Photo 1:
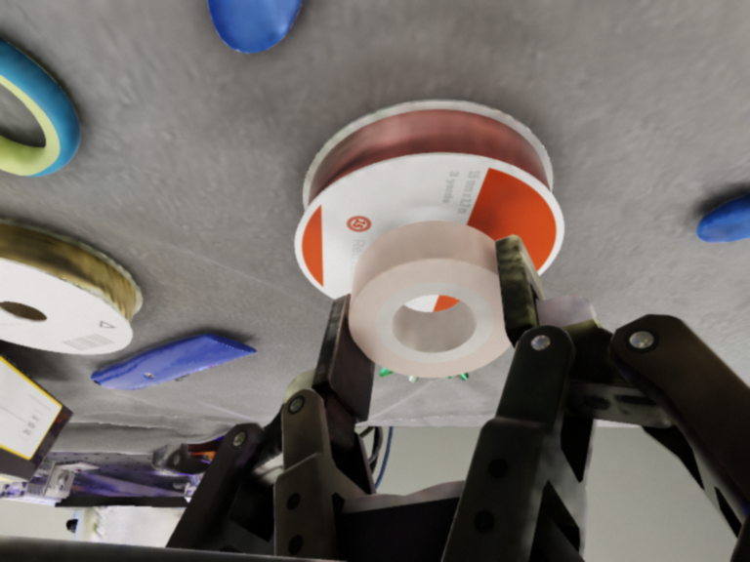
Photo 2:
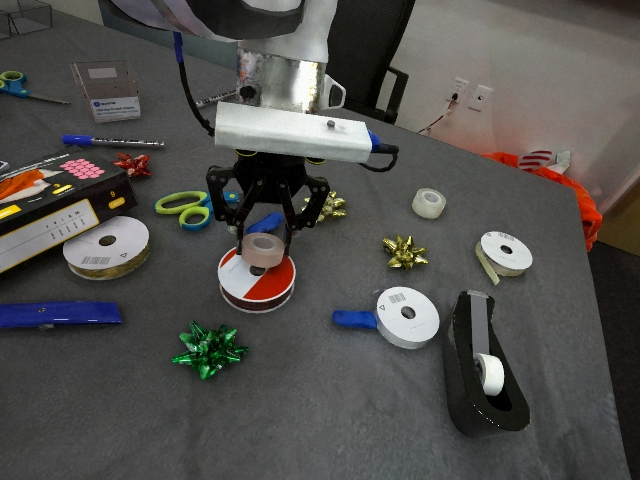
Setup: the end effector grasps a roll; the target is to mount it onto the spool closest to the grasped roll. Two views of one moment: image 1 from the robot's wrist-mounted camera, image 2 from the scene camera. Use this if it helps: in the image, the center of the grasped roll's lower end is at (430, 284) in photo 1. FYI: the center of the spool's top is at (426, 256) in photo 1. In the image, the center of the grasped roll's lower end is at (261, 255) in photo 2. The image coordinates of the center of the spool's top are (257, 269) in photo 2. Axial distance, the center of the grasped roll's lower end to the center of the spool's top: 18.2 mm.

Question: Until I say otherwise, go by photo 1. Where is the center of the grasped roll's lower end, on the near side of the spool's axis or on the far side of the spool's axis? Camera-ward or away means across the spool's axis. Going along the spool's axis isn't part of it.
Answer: near side

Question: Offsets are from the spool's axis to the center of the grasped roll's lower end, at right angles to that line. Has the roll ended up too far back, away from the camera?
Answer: No

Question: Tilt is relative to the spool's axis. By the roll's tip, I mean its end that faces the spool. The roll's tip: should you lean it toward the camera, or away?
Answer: toward

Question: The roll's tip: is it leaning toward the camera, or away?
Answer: away
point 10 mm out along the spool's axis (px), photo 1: (427, 278)
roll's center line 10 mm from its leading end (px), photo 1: (432, 305)
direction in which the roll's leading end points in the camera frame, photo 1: [0.04, -0.66, 0.75]
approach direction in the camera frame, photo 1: [0.00, -0.85, 0.53]
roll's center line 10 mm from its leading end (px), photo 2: (262, 249)
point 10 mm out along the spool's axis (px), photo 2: (257, 264)
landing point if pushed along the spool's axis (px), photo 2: (260, 265)
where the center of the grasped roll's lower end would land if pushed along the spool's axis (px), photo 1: (427, 241)
